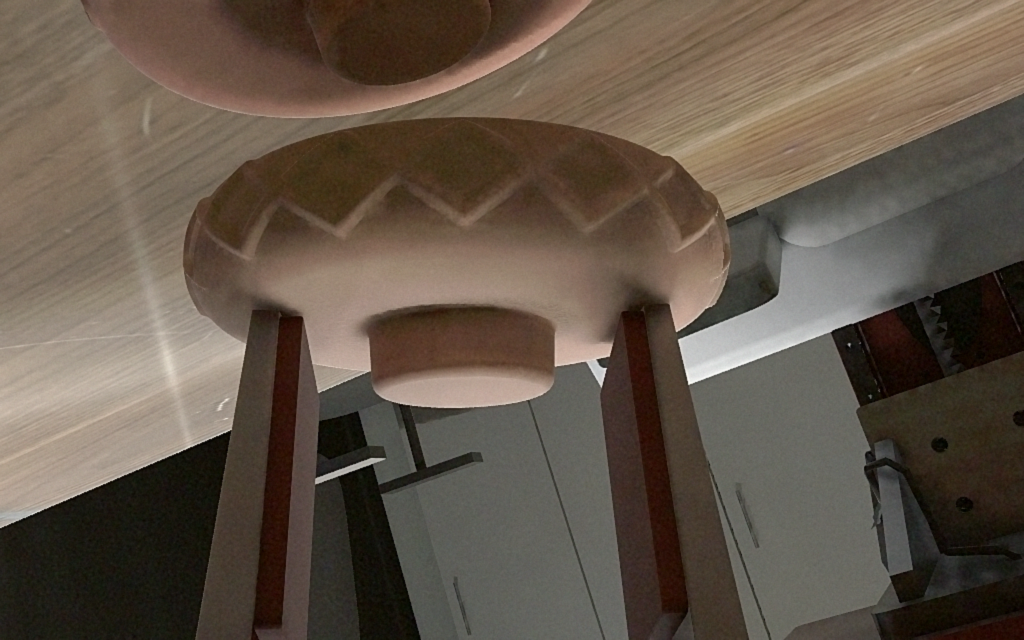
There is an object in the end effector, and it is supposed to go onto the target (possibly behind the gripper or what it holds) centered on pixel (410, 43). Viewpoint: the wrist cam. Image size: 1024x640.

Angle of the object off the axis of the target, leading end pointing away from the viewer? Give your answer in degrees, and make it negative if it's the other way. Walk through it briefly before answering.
If it were straight, the object would be seen about 70° from end-on
It's seen about 69° from end-on
Its tail end leans 70 - 69 = 1° toward the viewer, so its leading end points away from the viewer
=> 1

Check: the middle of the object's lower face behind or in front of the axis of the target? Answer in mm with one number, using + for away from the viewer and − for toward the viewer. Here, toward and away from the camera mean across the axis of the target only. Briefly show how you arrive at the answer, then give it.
Leading end at [459, 217], target at [410, 43]
Gap along the axis ≈ 25.4 mm
Pushed straight on, it lands at [412, 67]
Its miss has a component of 23.0 px away from the viewer
Scale that way ≈ 3.33 px/mm
Offset = 23.0 / 3.33 = 6.9 mm
=> 6.9

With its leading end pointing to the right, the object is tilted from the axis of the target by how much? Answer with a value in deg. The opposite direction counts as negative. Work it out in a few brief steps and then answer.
Leading end at [459, 217]
20 mm back along its center line: [462, 349]
If it were straight, that would be at [499, 343]
The difference has a component of 36.4 px to the left
At about 7.02 px/mm, that's 36.4 / 7.02 = 5.2 mm
Its tail end leans asin(5.2 / 20) = 15° that way, so its leading end points to the right
=> 15

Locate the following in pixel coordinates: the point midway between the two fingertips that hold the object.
[462, 357]

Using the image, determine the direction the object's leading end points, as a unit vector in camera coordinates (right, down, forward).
[-0.04, -0.97, 0.26]

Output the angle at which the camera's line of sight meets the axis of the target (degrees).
61

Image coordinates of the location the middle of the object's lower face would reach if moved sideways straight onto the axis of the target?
[459, 199]
